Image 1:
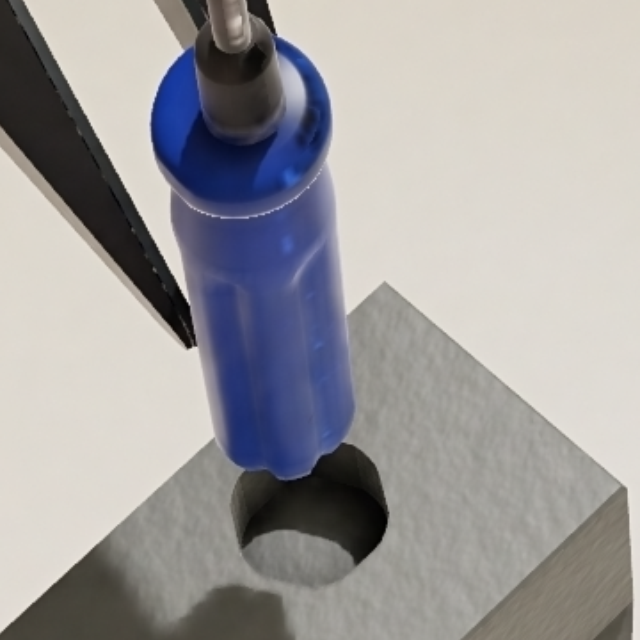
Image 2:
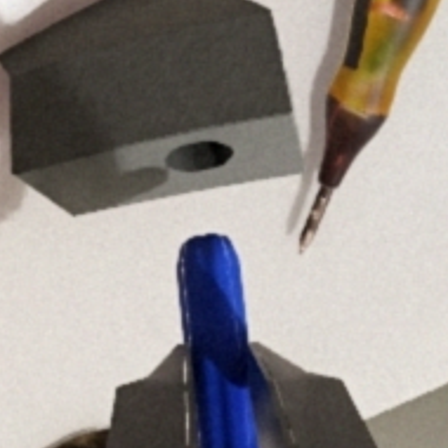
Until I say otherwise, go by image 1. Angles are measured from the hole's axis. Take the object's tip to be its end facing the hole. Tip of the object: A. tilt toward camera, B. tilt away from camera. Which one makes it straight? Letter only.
A
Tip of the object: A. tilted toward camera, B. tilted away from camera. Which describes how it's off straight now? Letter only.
B
